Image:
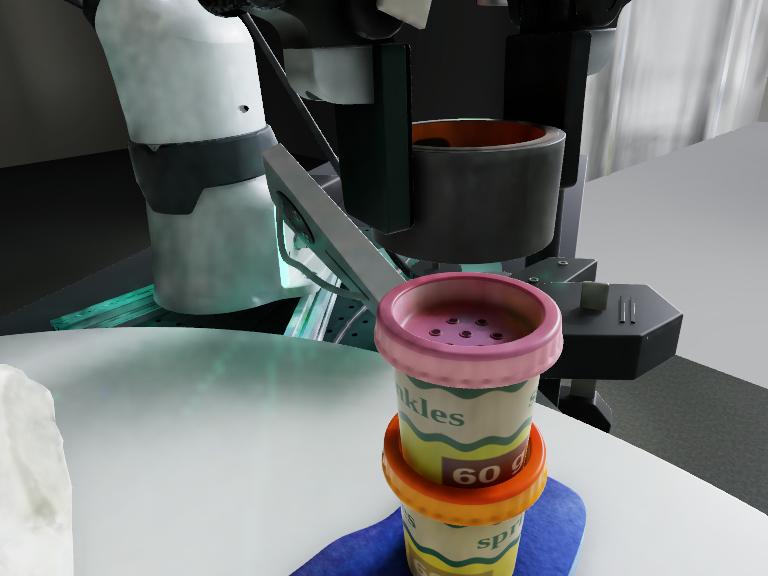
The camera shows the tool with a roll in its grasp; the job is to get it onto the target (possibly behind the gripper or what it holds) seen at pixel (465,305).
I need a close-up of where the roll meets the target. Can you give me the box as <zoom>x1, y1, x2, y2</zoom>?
<zoom>300, 70, 640, 410</zoom>
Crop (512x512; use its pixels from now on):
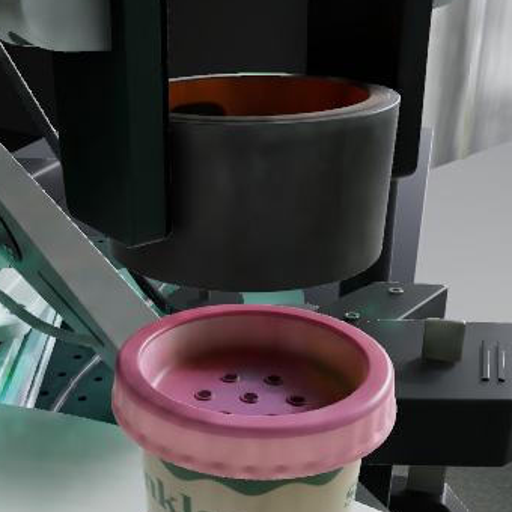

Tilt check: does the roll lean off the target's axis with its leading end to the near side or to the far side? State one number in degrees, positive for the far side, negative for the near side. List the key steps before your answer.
If it were straight, the roll would be seen about 71° from end-on
It's seen about 70° from end-on
Its tail end leans 71 - 70 = 1° to the near side, so its leading end points to the far side
Answer: 1

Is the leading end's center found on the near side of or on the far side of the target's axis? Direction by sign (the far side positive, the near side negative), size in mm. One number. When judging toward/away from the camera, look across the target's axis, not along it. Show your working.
Leading end at (241, 243), target at (249, 354)
Gap along the axis ≈ 20.1 mm
Pushed straight on, it lands at (241, 345)
Its miss has a component of 8.1 px to the far side
Scale that way ≈ 2.44 px/mm
Offset = 8.1 / 2.44 = 3.3 mm
Answer: 3.3

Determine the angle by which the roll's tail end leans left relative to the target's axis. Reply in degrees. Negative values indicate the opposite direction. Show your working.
Leading end at (241, 243)
20 mm back along its center line: (244, 127)
If it were straight, that would be at (242, 127)
The difference has a component of 2.9 px right
At about 6.17 px/mm, that's 2.9 / 6.17 = 0.5 mm
Its tail end leans asin(0.5 / 20) = 1° that way, so its leading end points left
Answer: -1

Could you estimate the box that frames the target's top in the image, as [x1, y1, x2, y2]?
[115, 300, 392, 427]

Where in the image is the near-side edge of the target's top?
(249, 427)

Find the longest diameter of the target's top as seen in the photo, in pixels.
277 px

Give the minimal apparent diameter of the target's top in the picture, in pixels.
127 px

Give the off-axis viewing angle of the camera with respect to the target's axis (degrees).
63 degrees

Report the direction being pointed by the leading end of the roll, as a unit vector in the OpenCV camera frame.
[0.04, 0.90, 0.44]

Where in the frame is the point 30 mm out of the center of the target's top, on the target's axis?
(250, 192)
